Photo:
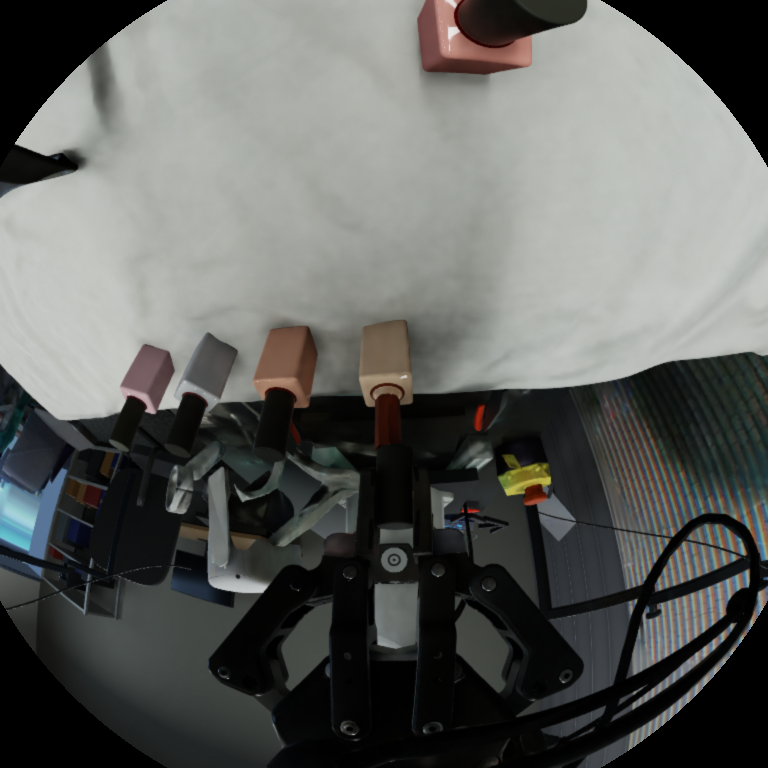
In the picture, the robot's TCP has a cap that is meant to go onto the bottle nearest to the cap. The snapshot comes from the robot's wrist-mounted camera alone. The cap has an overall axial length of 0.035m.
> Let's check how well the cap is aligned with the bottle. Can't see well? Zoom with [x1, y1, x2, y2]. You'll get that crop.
[310, 420, 470, 580]
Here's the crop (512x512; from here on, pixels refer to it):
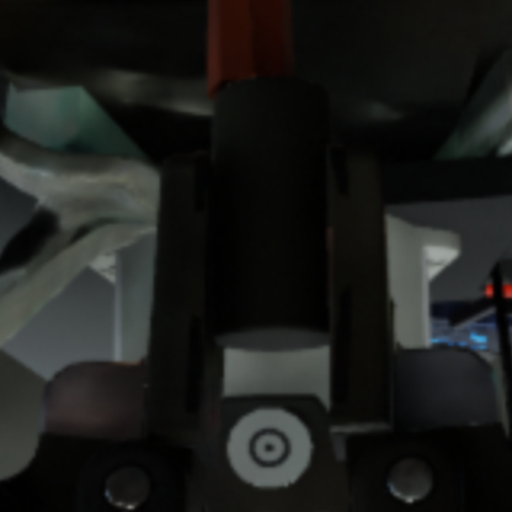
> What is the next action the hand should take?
Shift the cap 3.1 mm to the left and 3.2 mm further from the camera. Then slide it straight on.
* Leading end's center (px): [272, 100]
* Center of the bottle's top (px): [251, 94]
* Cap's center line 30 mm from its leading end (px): [275, 307]
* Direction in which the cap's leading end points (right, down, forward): [0.01, -0.79, 0.61]
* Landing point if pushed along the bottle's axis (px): [272, 84]
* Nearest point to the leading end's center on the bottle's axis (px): [251, 110]
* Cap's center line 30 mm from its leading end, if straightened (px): [278, 306]
